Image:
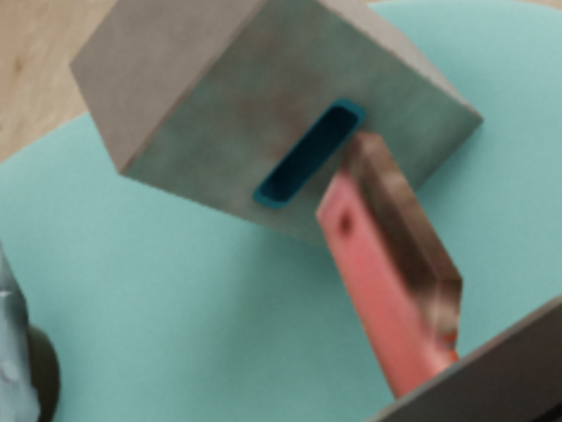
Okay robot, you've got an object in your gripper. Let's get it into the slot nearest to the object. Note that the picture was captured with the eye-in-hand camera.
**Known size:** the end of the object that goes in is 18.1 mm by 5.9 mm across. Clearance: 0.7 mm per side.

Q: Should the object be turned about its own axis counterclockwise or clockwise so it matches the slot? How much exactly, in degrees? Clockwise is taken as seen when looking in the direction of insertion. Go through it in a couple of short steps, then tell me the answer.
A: Across its leading end, its midline runs from (329, 170) to (359, 173)
Matched to the slot, that would run from (333, 165) to (356, 178)
So it's rolled about 22° counterclockwise
So: 22° clockwise
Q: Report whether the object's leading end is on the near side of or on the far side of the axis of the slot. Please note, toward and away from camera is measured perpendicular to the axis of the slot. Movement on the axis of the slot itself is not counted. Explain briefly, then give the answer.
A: Leading end at (345, 172), slot at (308, 155)
Gap along the axis ≈ 2.9 mm
Pushed straight in, it lands at (336, 160)
Its miss has a component of 20.9 px to the far side
Scale that way ≈ 3.84 px/mm
Offset = 20.9 / 3.84 = 5.4 mm
So: Far side
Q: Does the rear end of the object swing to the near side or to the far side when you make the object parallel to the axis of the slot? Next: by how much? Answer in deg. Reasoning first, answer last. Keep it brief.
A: Leading end at (345, 172)
30 mm back along its center line: (420, 317)
If it were straight, that would be at (445, 305)
The difference has a component of 4.2 px to the near side
At about 3.05 px/mm, that's 4.2 / 3.05 = 1.4 mm
Its rear end leans asin(1.4 / 30) = 3° that way, so its leading end points to the far side
So: 3° to the far side
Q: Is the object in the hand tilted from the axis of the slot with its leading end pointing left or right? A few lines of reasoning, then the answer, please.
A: Leading end at (345, 172)
30 mm back along its center line: (420, 317)
If it were straight, that would be at (445, 305)
The difference has a component of 27.0 px left
At about 6.95 px/mm, that's 27.0 / 6.95 = 3.9 mm
Its rear end leans asin(3.9 / 30) = 7° that way, so its leading end points right
So: Right
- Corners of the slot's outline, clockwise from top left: (335, 102), (362, 118), (284, 204), (255, 193)
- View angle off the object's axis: 51°
